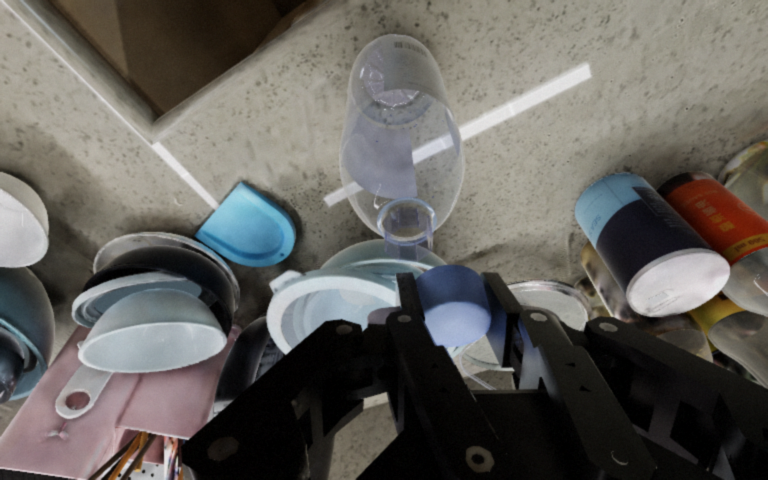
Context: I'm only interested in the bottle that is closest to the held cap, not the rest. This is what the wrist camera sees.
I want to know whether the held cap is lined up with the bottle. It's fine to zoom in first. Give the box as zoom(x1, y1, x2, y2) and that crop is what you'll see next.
zoom(330, 160, 530, 360)
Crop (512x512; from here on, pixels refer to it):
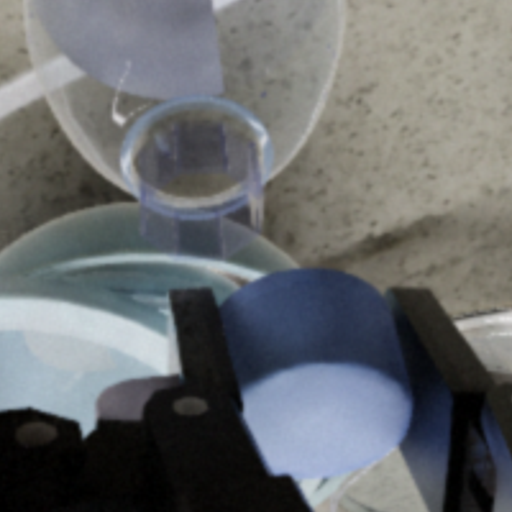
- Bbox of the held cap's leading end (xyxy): [208, 266, 392, 391]
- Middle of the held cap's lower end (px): (299, 332)
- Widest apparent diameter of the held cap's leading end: 186 px
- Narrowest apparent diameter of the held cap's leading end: 123 px
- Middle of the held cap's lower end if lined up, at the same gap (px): (212, 340)
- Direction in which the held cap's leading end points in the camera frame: [-0.01, -0.65, 0.76]
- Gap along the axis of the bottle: 32 mm
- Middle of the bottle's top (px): (201, 216)
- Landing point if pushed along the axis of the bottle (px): (277, 209)
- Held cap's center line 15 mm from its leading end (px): (313, 406)
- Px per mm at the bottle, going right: 5.3
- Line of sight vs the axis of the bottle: 40 deg
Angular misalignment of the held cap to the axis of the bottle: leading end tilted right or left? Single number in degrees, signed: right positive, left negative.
0
